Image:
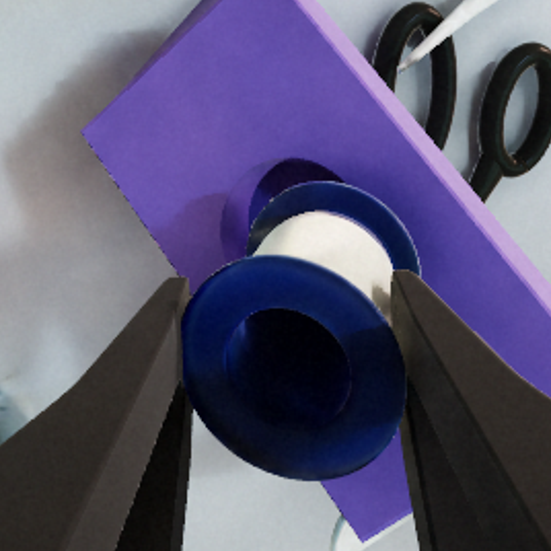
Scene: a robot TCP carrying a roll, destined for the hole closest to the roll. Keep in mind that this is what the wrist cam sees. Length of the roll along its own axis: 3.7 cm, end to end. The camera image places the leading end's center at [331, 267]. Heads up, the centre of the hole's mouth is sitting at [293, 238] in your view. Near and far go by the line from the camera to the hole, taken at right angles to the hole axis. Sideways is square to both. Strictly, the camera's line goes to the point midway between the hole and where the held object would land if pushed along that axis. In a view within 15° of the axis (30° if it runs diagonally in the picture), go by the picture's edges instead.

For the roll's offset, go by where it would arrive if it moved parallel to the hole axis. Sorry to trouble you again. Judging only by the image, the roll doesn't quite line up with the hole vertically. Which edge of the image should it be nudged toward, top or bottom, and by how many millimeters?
Top, 8 mm

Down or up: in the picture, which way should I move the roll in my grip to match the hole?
up

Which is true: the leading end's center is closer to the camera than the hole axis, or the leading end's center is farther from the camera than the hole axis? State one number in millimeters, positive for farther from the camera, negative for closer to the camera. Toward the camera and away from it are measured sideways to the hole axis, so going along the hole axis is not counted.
-8

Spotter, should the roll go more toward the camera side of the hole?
No

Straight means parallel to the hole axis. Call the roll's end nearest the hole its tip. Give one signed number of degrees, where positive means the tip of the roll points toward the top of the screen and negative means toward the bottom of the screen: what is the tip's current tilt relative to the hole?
11.3

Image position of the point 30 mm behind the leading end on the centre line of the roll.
[294, 345]

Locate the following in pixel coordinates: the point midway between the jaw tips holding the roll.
[290, 305]

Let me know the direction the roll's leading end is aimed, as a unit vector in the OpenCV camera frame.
[0.27, -0.16, 0.95]

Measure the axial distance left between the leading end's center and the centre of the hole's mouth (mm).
13 mm

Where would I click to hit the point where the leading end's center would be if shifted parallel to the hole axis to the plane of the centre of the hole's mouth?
[349, 255]

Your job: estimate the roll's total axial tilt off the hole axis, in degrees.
11.3 deg
